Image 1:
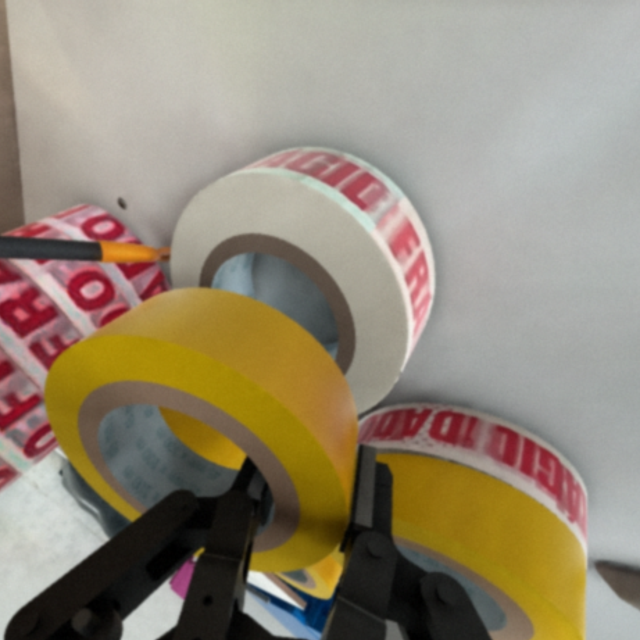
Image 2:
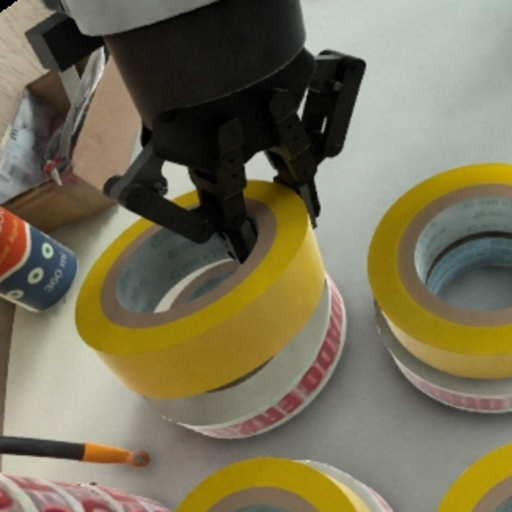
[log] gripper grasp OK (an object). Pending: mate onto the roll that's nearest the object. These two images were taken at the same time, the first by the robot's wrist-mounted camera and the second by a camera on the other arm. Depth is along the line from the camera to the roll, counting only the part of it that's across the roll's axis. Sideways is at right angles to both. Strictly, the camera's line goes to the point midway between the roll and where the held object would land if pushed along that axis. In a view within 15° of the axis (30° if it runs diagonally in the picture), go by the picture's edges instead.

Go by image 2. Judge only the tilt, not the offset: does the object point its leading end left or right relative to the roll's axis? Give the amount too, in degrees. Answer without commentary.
left, 14°

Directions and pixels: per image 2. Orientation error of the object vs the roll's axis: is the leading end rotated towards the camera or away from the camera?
towards

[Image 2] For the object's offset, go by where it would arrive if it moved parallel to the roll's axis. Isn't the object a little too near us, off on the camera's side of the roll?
Yes

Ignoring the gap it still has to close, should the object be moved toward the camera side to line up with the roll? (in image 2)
No
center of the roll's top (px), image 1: (268, 327)
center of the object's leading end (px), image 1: (223, 416)
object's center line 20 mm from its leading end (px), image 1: (205, 443)
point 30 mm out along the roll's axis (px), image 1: (236, 359)
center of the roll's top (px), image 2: (223, 322)
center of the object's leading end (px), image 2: (212, 305)
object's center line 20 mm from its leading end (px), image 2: (199, 283)
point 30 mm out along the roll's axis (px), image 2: (202, 306)
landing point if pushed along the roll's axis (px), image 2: (246, 334)
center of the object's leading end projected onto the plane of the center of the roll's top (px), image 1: (274, 358)

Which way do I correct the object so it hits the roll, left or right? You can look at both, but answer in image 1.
left

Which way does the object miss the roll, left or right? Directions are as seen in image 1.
right
